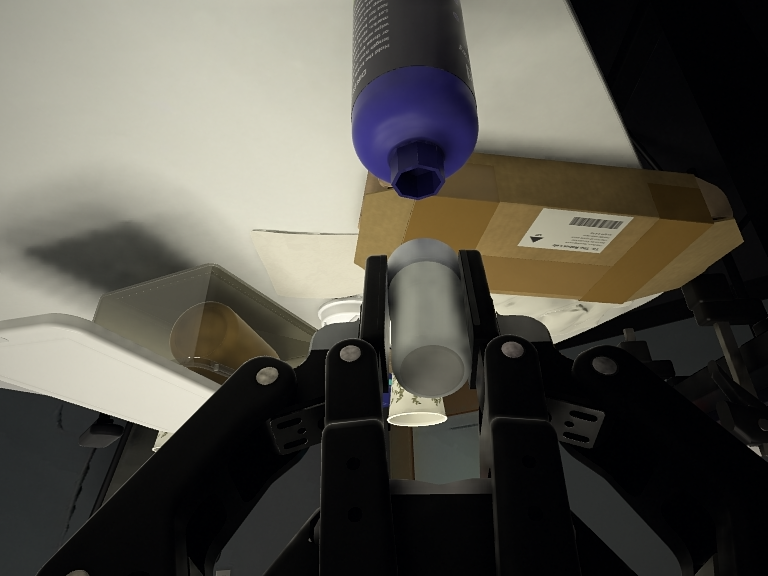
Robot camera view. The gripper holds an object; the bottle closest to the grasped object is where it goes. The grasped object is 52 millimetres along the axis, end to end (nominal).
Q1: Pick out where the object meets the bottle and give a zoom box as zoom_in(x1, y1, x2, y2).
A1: zoom_in(210, 80, 610, 480)
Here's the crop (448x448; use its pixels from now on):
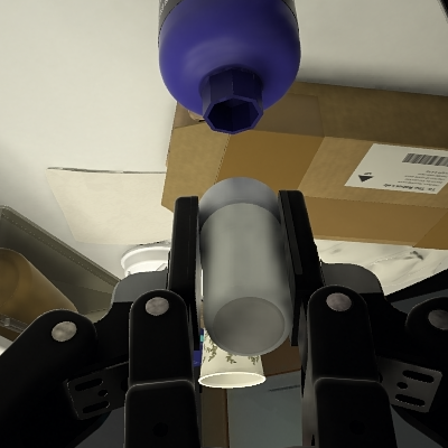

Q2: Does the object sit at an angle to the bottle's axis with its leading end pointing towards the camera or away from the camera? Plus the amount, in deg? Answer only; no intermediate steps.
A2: Away, 33.7°

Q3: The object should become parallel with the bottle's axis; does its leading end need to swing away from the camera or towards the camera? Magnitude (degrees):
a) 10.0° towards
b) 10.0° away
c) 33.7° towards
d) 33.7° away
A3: c

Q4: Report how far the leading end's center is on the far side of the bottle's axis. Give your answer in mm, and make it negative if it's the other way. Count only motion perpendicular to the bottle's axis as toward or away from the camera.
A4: -0.8

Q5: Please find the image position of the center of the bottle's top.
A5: (233, 115)

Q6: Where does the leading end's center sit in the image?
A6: (239, 215)

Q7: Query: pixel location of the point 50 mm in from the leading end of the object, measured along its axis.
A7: (248, 322)

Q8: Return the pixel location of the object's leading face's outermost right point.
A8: (282, 212)

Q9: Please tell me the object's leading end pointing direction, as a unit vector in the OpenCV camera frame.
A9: [0.03, -0.48, 0.88]

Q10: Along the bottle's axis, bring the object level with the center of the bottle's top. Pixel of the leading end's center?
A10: (232, 114)

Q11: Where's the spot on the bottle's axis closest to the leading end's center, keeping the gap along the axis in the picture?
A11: (240, 216)

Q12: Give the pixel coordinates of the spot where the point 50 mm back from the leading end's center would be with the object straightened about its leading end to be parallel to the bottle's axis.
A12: (250, 389)
